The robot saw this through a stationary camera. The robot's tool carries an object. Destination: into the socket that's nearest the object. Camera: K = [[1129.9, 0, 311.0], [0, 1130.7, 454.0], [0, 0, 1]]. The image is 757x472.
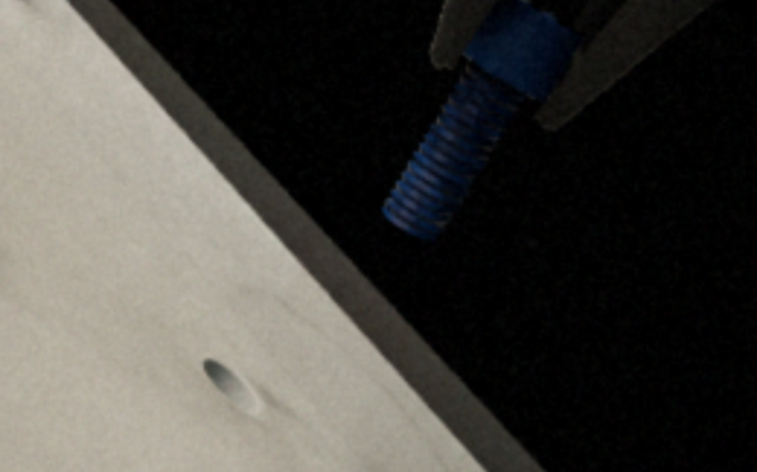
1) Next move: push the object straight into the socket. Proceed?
No. Swing the object's upper end 12° to the right and 6° further from the camera, pivoting on its lower end. Shift the object 2.5 mm to the left and 0.8 mm nearer to the camera. Then push it straight in.
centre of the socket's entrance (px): (231, 384)
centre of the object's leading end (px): (409, 224)
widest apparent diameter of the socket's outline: 70 px
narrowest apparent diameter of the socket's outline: 22 px
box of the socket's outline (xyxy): [204, 359, 257, 409]
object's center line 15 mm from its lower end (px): (477, 113)
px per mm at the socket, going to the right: 7.8
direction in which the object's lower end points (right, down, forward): [-0.49, 0.76, 0.43]
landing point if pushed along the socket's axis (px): (247, 396)
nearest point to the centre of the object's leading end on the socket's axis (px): (393, 210)
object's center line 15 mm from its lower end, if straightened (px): (499, 129)
